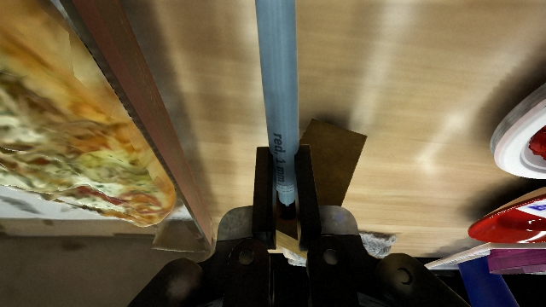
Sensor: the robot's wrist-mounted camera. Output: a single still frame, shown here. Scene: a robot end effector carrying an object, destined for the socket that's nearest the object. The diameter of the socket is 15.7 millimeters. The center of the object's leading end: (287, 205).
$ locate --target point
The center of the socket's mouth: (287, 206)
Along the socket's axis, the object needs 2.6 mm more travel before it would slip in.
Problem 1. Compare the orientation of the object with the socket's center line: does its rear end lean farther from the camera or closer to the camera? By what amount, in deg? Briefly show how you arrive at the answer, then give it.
If it were straight, the object would be seen about 22° from end-on
It's seen about 27° from end-on
Its rear end leans 27 - 22 = 5° farther from the camera, so its leading end points closer to the camera
Final answer: Farther, 5°

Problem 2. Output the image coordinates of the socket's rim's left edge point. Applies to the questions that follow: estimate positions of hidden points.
(273, 207)

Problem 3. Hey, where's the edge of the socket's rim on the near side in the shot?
(288, 220)

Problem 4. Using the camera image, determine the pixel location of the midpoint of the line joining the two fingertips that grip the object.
(284, 159)

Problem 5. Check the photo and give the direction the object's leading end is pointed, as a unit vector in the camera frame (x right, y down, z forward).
[0.08, 0.63, 0.77]

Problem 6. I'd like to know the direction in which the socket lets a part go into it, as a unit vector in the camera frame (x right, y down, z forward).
[0.07, 0.55, 0.83]

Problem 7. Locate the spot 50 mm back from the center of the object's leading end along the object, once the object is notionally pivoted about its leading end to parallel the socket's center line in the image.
(284, 156)

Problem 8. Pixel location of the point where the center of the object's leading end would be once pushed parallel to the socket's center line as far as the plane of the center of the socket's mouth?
(287, 206)

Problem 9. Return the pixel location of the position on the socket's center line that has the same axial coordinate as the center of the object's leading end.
(287, 204)
